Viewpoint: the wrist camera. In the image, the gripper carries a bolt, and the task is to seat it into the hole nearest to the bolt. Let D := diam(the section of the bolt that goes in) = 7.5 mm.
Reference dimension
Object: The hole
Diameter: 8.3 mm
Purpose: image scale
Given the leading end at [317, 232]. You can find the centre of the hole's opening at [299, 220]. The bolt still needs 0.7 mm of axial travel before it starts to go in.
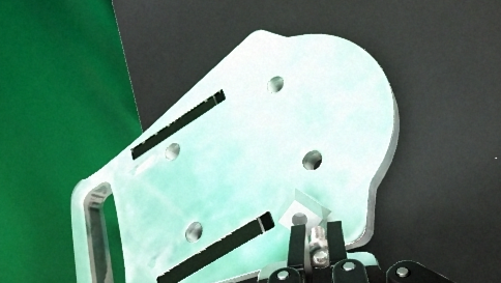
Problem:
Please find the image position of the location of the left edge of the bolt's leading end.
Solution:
[310, 233]

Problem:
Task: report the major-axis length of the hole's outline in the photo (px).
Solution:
16 px

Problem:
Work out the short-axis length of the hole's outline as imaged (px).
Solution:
15 px

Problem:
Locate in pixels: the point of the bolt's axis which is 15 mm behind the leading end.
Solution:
[319, 247]

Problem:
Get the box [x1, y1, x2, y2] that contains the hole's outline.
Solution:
[291, 212, 307, 227]

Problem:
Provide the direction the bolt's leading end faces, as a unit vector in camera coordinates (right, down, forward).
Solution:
[-0.03, -0.21, 0.98]

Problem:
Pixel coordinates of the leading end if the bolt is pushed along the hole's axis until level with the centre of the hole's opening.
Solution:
[317, 232]

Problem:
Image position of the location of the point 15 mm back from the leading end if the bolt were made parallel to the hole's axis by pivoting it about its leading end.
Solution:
[319, 246]

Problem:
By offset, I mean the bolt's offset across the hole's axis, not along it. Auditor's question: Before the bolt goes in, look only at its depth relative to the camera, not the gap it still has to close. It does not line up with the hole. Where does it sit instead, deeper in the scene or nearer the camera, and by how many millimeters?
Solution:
Deeper in the scene, 7.3 mm

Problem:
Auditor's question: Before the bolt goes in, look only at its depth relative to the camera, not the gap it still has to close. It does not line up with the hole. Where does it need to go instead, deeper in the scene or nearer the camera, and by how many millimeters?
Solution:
Nearer the camera, 7.3 mm

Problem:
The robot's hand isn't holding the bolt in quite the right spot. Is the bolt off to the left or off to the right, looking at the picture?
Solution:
It's off to the right.

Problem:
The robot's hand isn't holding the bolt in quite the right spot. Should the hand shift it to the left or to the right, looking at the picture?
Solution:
It should shift it to the left.
